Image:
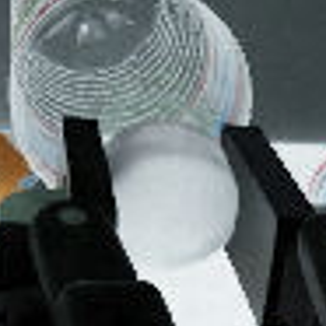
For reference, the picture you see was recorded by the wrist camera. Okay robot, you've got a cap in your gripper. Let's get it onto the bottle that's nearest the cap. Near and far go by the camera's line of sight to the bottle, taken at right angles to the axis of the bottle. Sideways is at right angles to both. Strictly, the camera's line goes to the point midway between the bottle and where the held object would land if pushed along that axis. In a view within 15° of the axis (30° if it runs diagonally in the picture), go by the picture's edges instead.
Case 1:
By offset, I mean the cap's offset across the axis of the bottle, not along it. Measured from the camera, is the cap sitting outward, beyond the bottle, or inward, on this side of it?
Inward
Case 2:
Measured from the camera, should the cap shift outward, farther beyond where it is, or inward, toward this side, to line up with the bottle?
Outward
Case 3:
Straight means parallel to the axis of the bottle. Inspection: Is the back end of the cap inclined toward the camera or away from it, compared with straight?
The back end is inclined 9° away from the camera.
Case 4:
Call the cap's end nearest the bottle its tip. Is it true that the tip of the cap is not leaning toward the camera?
No
